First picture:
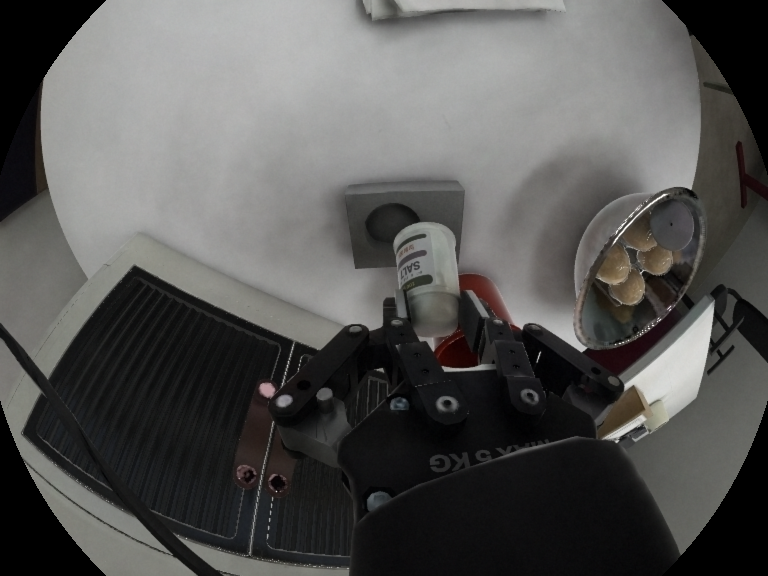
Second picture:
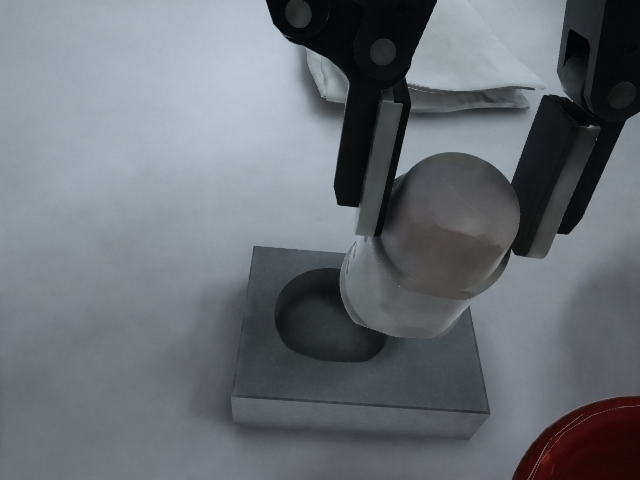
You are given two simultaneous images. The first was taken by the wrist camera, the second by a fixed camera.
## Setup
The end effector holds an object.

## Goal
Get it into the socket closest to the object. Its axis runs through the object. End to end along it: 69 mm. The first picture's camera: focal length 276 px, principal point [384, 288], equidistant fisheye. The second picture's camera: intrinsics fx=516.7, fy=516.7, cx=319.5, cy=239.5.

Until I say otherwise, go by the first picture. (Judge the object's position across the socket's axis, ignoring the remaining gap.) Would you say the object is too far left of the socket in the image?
No

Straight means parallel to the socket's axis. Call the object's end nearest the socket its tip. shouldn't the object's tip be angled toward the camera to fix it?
no
